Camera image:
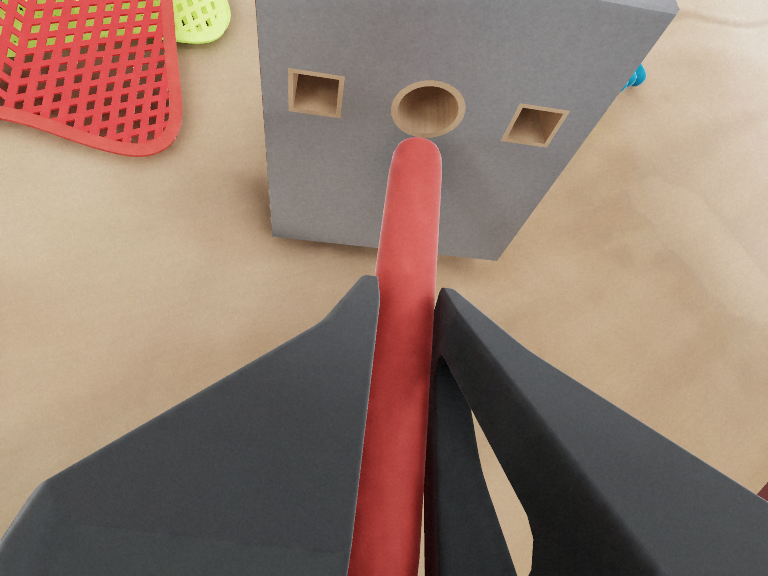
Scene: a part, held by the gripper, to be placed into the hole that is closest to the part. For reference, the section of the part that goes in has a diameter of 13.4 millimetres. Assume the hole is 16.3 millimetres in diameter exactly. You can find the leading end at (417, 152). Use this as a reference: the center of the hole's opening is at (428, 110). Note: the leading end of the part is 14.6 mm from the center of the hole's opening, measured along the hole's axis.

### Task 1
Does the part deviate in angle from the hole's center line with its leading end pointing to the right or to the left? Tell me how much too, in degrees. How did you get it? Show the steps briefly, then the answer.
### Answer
Leading end at (417, 152)
50 mm back along its center line: (400, 331)
If it were straight, that would be at (418, 334)
The difference has a component of 17.8 px to the left
At about 4.78 px/mm, that's 17.8 / 4.78 = 3.7 mm
Its back end leans asin(3.7 / 50) = 4° that way, so its leading end points to the right
Answer: Right, 4°
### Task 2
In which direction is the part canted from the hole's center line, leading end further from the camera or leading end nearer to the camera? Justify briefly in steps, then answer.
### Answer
Leading end at (417, 152)
50 mm back along its center line: (400, 331)
If it were straight, that would be at (418, 334)
The difference has a component of 2.7 px nearer to the camera
At about 1.8 px/mm, that's 2.7 / 1.8 = 1.5 mm
Its back end leans asin(1.5 / 50) = 2° that way, so its leading end points further from the camera
Answer: Further
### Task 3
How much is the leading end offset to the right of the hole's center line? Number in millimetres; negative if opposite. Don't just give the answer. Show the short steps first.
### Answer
Leading end at (417, 152), hole at (428, 110)
Gap along the axis ≈ 14.6 mm
Pushed straight in, it lands at (417, 111)
Its miss has a component of 10.7 px to the left
Scale that way ≈ 3.73 px/mm
Offset = 10.7 / 3.73 = 2.9 mm
Answer: -2.9
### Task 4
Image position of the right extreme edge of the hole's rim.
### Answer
(458, 109)
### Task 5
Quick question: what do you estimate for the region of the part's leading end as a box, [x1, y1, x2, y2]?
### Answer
[394, 135, 440, 168]
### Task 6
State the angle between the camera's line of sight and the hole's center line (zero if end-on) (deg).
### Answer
43°
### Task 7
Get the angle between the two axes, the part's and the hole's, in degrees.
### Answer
5°
